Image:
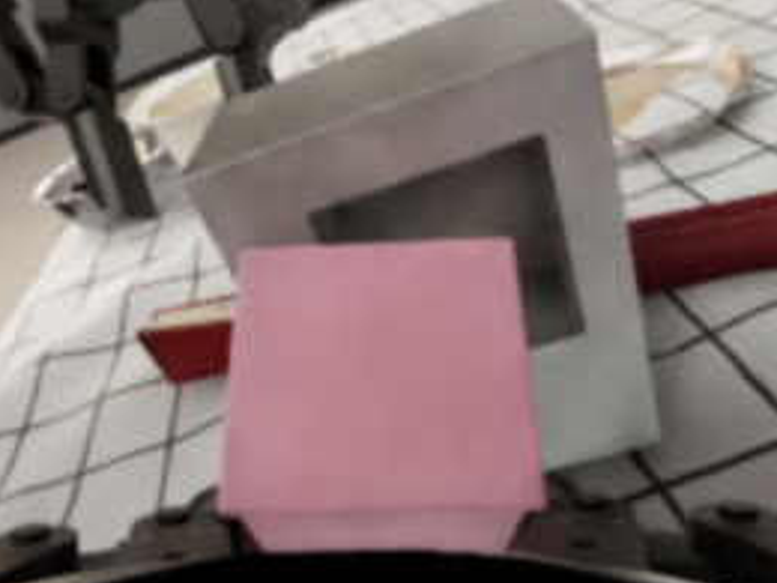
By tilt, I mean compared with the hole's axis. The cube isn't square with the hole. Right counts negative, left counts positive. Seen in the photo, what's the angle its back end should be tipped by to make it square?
-3°

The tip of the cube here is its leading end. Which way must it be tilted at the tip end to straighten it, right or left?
left

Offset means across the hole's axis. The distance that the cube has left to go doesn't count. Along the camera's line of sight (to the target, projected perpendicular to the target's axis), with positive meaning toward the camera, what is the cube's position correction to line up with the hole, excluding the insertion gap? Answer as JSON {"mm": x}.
{"mm": -2.6}

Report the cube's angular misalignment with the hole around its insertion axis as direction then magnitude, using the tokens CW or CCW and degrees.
CW 17

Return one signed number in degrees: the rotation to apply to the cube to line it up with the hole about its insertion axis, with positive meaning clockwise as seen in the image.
-17

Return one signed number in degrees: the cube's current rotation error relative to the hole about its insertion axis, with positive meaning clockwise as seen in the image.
17

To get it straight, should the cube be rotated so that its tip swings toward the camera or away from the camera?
Away from the camera

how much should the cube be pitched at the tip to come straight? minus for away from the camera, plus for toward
-26°

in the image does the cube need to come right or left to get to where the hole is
right

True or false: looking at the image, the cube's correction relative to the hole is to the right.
True

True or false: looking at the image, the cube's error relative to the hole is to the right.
False
